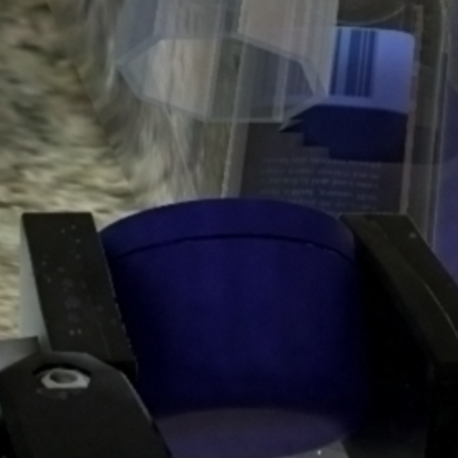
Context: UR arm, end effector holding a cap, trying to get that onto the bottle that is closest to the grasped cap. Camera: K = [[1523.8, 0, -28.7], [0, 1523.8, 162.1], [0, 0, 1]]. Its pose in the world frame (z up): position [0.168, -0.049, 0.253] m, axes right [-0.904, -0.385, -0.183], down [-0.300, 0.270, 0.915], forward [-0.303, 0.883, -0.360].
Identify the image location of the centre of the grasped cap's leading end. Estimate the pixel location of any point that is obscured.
[215, 250]
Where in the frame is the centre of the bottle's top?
[220, 80]
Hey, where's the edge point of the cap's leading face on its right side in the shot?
[352, 245]
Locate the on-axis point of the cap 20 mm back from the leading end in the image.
[230, 431]
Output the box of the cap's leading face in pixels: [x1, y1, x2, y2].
[81, 196, 353, 296]
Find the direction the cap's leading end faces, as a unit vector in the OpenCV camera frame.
[-0.01, -0.91, 0.42]
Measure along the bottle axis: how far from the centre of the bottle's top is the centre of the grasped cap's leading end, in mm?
19 mm
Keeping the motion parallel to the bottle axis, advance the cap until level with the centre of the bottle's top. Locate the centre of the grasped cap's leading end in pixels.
[237, 92]
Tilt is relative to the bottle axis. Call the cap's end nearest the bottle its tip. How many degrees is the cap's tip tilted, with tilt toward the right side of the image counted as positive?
-11°
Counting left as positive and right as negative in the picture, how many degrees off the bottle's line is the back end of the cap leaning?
-11°
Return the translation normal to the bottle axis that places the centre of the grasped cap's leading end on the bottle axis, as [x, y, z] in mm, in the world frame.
[3.1, -1.4, 0.0]
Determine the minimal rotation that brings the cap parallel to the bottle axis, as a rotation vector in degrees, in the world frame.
[-7, 9, 0]
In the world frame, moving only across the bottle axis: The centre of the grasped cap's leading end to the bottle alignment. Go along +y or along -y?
-y
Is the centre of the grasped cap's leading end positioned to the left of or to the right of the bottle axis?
Right
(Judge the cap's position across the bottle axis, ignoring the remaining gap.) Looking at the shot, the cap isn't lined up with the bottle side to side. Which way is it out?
Right
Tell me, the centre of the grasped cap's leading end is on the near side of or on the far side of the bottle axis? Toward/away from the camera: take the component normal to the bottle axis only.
Far side
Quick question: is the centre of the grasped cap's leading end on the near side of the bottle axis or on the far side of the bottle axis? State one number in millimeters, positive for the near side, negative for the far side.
-3
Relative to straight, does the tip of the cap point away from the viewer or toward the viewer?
away
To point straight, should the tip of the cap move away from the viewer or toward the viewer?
toward
